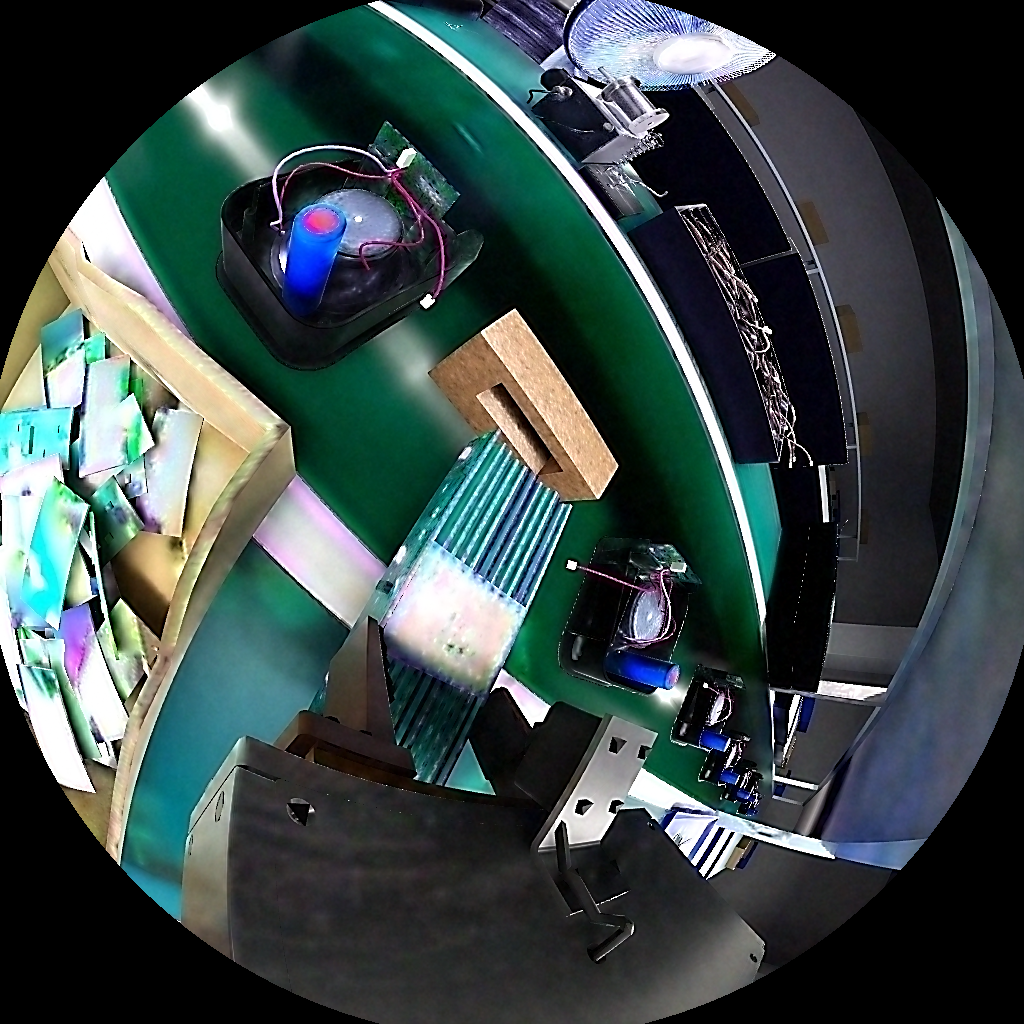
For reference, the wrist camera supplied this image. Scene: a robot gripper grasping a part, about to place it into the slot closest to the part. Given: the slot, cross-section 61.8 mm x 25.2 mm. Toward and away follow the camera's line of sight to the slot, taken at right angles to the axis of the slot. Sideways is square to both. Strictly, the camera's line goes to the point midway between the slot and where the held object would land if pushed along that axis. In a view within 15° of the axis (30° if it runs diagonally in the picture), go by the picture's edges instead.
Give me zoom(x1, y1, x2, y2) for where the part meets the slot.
zoom(190, 250, 690, 750)
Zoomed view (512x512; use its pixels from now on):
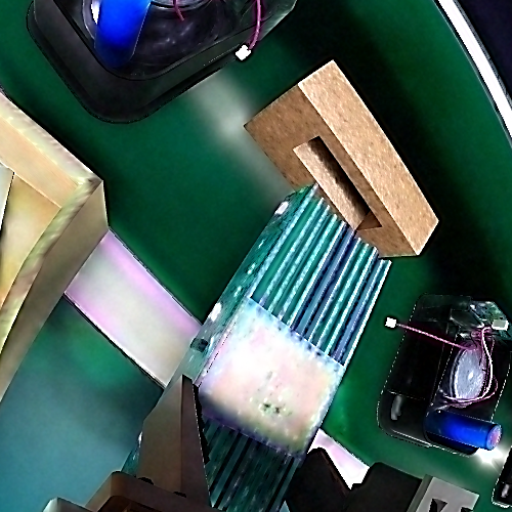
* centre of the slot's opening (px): [338, 187]
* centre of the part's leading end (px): [341, 228]
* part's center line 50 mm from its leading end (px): [298, 311]
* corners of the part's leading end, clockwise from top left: [287, 194], [317, 180], [393, 261], [360, 266]
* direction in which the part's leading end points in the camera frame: [0.41, -0.79, 0.45]
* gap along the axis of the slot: 21.7 mm
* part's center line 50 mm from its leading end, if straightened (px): [282, 302]
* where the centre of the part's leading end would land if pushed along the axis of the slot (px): [362, 202]
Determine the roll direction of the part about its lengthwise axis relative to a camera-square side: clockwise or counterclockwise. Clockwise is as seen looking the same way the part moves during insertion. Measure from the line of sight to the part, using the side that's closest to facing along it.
clockwise
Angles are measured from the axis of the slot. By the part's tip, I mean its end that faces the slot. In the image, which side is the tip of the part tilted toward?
Left
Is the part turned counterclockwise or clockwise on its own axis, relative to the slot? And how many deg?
counterclockwise, 1°
